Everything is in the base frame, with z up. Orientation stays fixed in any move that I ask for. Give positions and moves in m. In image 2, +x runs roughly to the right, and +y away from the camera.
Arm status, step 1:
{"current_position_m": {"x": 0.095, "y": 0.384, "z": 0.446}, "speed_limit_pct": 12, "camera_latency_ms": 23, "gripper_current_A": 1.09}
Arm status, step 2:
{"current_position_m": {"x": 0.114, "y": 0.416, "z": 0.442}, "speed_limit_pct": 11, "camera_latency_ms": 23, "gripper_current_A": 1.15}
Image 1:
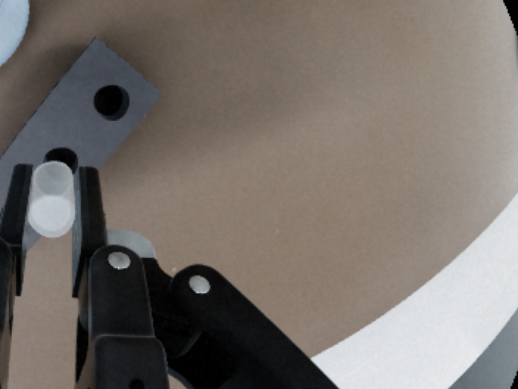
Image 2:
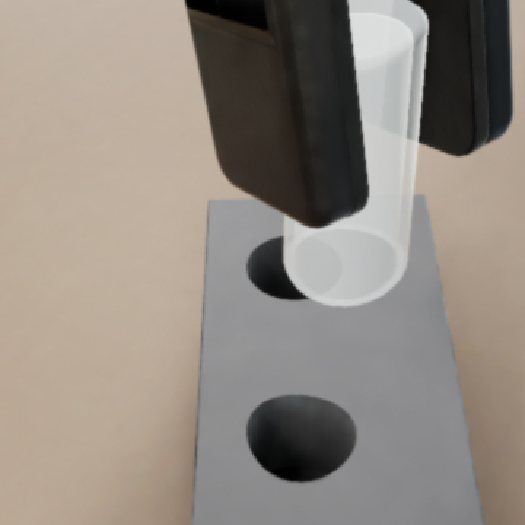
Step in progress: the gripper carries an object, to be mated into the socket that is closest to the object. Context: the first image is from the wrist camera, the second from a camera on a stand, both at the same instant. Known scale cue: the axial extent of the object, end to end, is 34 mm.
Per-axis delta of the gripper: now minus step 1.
{"x": 0.019, "y": 0.032, "z": -0.004}
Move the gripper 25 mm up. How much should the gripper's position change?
{"x": 0.000, "y": 0.000, "z": 0.025}
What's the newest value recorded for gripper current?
1.15 A
